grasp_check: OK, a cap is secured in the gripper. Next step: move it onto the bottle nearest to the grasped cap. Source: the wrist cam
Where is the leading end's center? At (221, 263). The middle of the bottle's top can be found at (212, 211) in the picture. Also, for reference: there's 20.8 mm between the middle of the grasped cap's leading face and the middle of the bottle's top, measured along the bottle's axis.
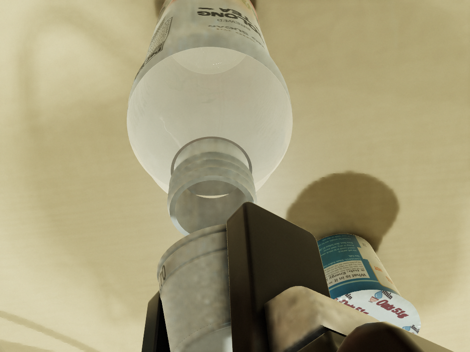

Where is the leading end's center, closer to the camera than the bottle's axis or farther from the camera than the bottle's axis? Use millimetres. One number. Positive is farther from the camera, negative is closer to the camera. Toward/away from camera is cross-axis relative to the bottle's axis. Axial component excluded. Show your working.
Leading end at (221, 263), bottle at (212, 211)
Gap along the axis ≈ 20.8 mm
Pushed straight on, it lands at (219, 212)
Its miss has a component of 1.7 px farther from the camera
Scale that way ≈ 2.7 px/mm
Offset = 1.7 / 2.7 = 0.6 mm
Answer: 0.6
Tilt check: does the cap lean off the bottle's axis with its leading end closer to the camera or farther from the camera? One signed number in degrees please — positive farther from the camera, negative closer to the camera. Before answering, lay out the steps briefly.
Leading end at (221, 263)
10 mm back along its center line: (229, 298)
If it were straight, that would be at (222, 293)
The difference has a component of 6.2 px farther from the camera
At about 2.9 px/mm, that's 6.2 / 2.9 = 2.1 mm
Its rear end leans asin(2.1 / 10) = 12° that way, so its leading end points closer to the camera
Answer: -12
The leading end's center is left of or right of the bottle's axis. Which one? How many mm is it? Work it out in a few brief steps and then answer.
Leading end at (221, 263), bottle at (212, 211)
Gap along the axis ≈ 20.8 mm
Pushed straight on, it lands at (219, 212)
Its miss has a component of 6.5 px right
Scale that way ≈ 3.42 px/mm
Offset = 6.5 / 3.42 = 1.9 mm
Answer: 1.9 mm right
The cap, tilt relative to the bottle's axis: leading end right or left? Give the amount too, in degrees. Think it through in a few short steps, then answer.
Leading end at (221, 263)
10 mm back along its center line: (229, 298)
If it were straight, that would be at (222, 293)
The difference has a component of 6.3 px right
At about 4.24 px/mm, that's 6.3 / 4.24 = 1.5 mm
Its rear end leans asin(1.5 / 10) = 9° that way, so its leading end points left
Answer: 9 degrees left
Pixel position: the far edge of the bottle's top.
(213, 243)
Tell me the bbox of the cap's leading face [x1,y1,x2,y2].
[156, 222, 283, 297]
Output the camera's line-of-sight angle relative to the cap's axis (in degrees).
57
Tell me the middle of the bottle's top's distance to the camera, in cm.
12.8 cm
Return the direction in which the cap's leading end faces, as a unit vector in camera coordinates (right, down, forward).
[-0.20, -0.70, 0.68]
